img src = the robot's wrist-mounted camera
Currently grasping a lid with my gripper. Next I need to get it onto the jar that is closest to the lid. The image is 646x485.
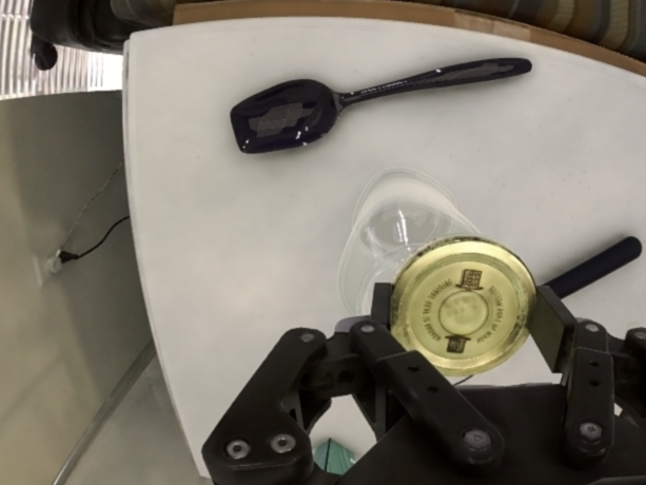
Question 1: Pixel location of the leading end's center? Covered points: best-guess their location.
[460, 303]
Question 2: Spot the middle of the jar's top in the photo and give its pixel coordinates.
[420, 315]
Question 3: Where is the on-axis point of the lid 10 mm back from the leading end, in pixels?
[464, 314]
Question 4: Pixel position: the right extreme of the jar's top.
[482, 299]
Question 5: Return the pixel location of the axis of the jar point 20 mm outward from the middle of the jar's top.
[424, 339]
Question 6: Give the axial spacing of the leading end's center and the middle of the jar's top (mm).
6.6 mm
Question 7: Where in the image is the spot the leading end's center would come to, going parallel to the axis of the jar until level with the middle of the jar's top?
[458, 296]
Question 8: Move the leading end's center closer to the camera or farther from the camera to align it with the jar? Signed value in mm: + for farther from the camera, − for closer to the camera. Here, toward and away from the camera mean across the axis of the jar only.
4.6
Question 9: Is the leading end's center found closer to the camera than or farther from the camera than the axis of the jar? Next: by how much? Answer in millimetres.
Closer, 4.6 mm
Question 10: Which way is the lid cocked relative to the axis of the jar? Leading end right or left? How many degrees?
Right, 1 degree
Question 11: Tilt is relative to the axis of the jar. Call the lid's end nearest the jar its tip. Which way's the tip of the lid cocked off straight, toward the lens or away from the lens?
Away
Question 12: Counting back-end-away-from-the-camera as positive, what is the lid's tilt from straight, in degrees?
-3 degrees
